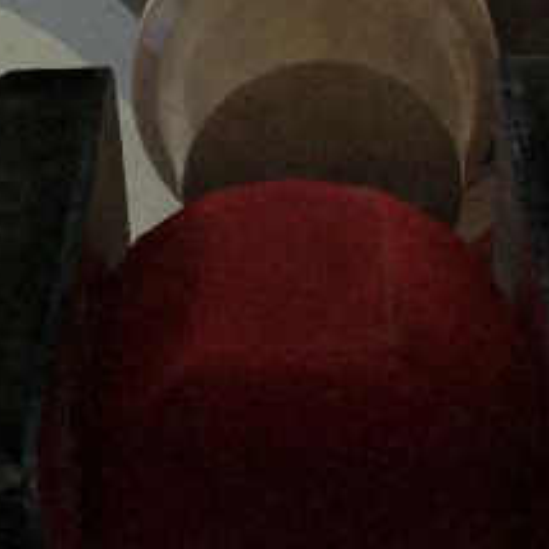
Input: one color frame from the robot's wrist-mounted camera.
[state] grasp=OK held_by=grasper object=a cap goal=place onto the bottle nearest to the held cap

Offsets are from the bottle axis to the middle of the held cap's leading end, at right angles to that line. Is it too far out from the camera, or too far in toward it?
Too far out from the camera, 2.5 mm.

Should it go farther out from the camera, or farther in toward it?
Farther in toward the camera, 2.5 mm.

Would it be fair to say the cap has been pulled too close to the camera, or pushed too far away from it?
pushed

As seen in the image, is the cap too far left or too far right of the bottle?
Too far left

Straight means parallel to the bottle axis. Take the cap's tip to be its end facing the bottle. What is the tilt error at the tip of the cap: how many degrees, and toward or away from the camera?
8° toward the camera

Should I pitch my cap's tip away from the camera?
Yes.
